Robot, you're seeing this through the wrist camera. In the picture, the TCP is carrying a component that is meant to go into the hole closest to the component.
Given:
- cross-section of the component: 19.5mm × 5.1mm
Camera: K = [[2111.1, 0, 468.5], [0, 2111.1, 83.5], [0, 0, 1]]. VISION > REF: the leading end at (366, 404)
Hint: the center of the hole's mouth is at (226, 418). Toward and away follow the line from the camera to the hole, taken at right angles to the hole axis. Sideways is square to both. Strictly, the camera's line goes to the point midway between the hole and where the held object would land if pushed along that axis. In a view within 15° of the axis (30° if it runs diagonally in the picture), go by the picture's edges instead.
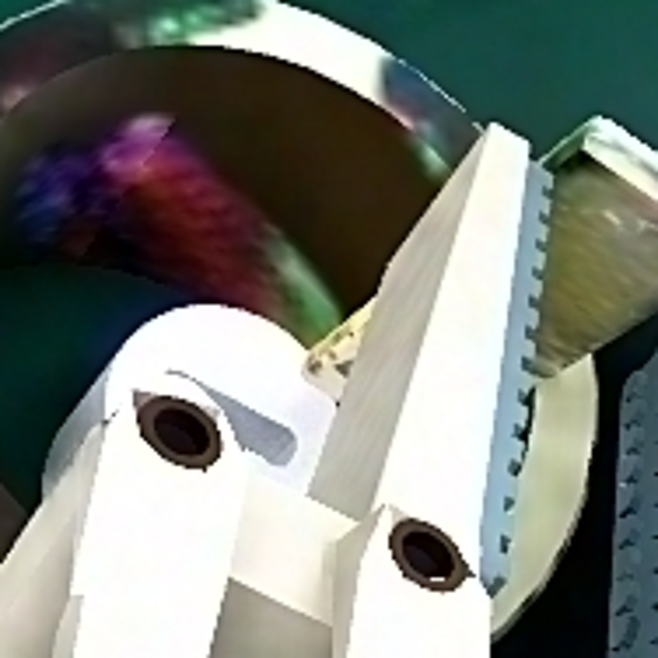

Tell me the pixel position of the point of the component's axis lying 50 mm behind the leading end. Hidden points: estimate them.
(533, 284)
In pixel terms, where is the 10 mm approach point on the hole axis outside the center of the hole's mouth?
(254, 387)
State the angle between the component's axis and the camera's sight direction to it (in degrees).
25.0°
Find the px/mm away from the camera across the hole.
6.7
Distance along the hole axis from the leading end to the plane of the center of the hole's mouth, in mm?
20.0 mm
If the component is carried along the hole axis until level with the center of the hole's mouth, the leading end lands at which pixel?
(305, 464)
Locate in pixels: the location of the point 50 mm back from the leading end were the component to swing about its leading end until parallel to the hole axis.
(554, 219)
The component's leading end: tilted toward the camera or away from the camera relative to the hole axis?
away
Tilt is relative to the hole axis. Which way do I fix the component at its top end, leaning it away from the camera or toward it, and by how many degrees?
Away from the camera, 9.1°
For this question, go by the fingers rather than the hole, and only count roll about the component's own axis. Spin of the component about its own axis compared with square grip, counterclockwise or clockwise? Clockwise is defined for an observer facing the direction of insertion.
clockwise
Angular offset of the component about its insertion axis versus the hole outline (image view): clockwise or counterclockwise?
clockwise
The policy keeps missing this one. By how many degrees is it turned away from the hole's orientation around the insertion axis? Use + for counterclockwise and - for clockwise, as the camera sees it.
-5.0°
